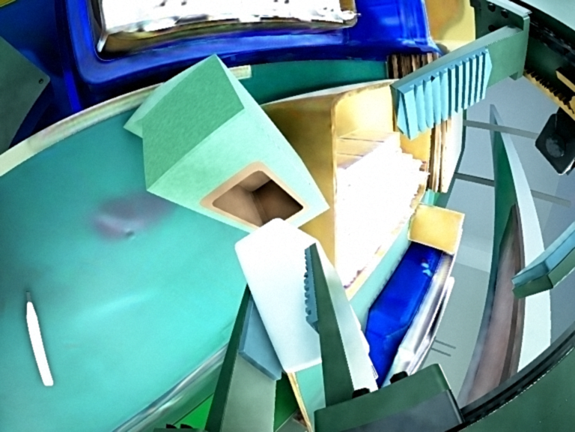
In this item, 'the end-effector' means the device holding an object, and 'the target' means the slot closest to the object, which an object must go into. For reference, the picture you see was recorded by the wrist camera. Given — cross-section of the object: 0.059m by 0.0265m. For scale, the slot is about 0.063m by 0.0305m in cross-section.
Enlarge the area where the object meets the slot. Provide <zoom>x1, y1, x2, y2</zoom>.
<zoom>170, 120, 380, 330</zoom>
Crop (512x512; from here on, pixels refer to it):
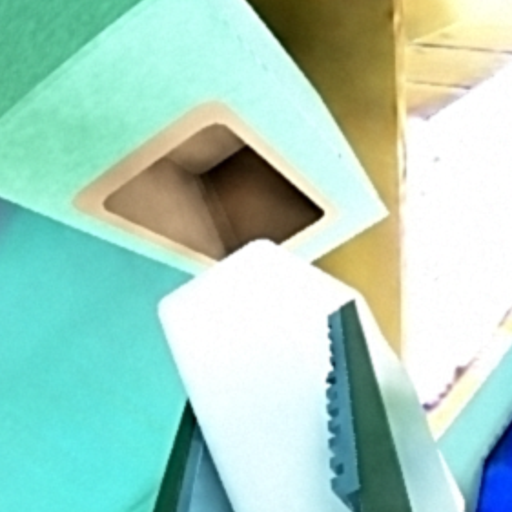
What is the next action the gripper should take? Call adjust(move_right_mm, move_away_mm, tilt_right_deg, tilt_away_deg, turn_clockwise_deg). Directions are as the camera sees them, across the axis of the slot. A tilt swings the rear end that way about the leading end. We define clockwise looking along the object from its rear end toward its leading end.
adjust(-0.6, -2.9, 0, 1, 1)
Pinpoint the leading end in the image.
(270, 293)
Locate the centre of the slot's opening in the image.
(229, 210)
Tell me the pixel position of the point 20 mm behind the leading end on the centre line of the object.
(306, 374)
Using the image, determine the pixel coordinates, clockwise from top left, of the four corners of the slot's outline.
(95, 205), (217, 117), (328, 214), (238, 270)
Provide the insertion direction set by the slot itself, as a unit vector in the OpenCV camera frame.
[-0.40, -0.82, 0.41]
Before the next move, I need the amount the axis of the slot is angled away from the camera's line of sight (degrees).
61.5
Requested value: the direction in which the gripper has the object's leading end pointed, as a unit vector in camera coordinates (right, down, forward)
[-0.39, -0.82, 0.42]
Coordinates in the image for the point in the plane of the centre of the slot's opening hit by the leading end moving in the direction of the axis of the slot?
(234, 214)
